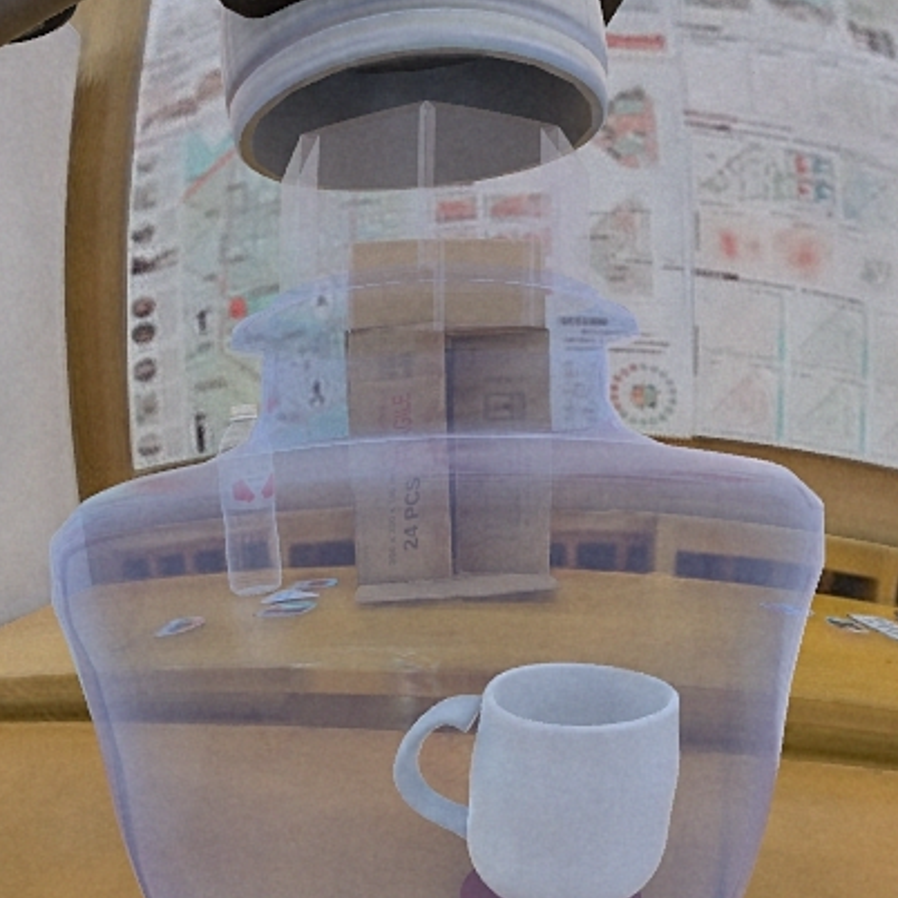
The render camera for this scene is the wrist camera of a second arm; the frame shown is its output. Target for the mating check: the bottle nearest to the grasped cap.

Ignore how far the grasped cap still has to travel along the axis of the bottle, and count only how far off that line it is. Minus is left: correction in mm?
1 mm
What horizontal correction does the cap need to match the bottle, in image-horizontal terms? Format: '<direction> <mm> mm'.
right 1 mm
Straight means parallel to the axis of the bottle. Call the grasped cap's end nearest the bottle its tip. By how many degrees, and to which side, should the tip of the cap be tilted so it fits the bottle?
5° to the left
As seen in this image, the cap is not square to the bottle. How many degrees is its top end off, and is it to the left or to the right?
5 degrees, to the left
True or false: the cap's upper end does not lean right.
true
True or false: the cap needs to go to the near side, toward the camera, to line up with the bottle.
False
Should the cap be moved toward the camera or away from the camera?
away from the camera
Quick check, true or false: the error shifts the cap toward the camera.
True
